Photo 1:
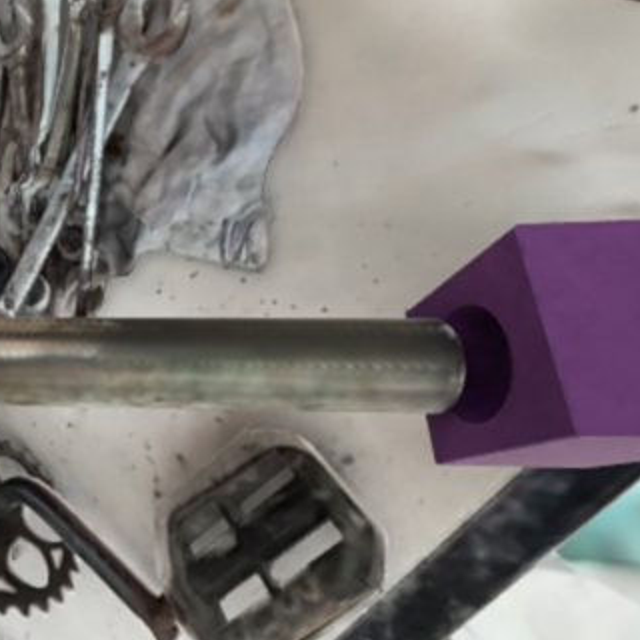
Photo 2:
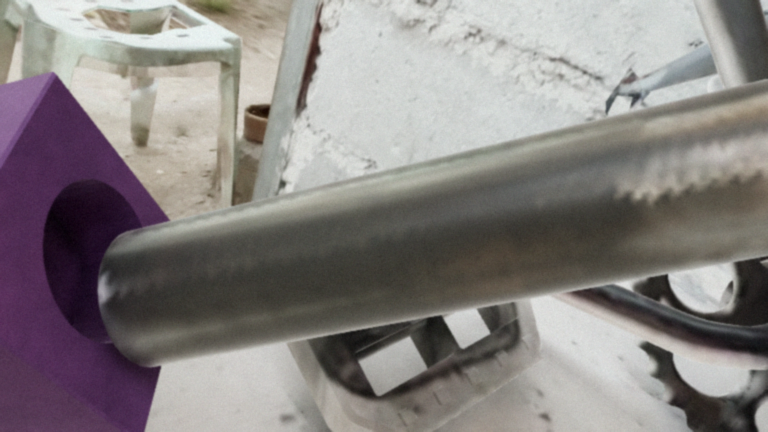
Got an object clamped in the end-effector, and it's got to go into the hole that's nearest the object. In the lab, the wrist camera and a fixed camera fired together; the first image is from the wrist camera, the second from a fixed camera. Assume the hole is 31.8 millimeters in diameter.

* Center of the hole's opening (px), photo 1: (468, 363)
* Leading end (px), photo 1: (433, 365)
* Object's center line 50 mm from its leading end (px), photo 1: (255, 364)
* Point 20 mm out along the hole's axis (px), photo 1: (388, 363)
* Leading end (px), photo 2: (144, 298)
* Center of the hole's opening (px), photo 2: (104, 260)
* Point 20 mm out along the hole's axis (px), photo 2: (198, 242)
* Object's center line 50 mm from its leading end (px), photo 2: (380, 248)
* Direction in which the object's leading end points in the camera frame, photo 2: [-0.95, 0.21, 0.22]
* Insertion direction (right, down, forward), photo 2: [-0.97, 0.18, 0.18]
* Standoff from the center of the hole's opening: 3.1 mm
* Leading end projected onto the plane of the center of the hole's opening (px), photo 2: (130, 300)
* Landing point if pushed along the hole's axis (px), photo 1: (445, 365)
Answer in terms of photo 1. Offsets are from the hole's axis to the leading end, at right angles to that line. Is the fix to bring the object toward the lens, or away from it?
Toward the lens, 10.6 mm.
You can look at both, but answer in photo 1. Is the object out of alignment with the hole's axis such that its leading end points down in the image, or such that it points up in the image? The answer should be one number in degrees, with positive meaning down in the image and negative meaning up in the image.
1
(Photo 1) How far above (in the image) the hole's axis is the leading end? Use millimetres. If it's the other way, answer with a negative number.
-0.6
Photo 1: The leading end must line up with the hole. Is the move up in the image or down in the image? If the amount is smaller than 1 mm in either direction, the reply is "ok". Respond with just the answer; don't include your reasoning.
ok
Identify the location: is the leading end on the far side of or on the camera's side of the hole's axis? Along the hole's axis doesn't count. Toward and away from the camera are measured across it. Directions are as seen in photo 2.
Far side
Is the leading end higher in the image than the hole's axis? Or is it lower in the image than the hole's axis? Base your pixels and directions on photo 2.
Lower
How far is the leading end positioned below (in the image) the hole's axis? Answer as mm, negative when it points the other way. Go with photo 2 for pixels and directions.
8.7
